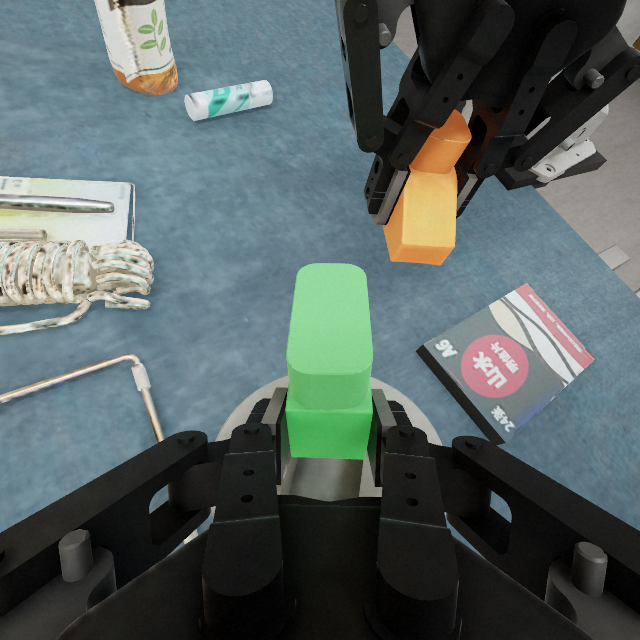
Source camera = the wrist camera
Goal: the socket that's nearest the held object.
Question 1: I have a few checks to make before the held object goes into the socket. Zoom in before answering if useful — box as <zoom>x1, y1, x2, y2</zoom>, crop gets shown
<zoom>190, 250, 580, 640</zoom>
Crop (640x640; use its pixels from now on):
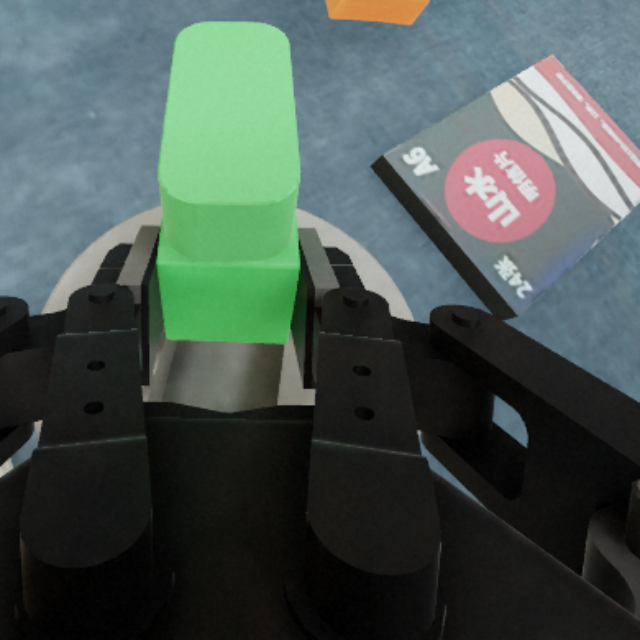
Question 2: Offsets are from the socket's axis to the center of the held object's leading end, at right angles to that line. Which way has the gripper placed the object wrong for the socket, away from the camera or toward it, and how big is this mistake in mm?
Away from the camera, 13.0 mm.
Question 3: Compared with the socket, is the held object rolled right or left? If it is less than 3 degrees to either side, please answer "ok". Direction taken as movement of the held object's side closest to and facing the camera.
right
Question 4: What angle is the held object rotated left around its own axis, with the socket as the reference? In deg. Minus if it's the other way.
-9.2
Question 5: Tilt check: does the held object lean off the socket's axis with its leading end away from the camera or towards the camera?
away
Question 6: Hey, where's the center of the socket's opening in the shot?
(226, 334)
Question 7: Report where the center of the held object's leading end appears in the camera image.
(229, 239)
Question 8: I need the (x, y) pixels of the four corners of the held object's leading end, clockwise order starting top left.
(183, 158), (278, 160), (289, 345), (165, 341)
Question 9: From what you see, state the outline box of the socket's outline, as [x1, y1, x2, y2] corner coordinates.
[137, 240, 295, 463]
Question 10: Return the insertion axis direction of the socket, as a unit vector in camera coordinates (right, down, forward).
[0.00, 0.78, 0.63]
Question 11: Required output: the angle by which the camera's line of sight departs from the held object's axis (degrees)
34.5
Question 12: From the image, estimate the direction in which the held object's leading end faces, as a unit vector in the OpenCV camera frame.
[0.00, 0.72, 0.69]
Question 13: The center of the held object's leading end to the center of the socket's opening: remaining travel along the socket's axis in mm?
29.0 mm
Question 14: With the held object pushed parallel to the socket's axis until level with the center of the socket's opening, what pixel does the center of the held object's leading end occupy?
(228, 298)
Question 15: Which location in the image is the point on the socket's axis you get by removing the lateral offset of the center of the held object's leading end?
(227, 276)
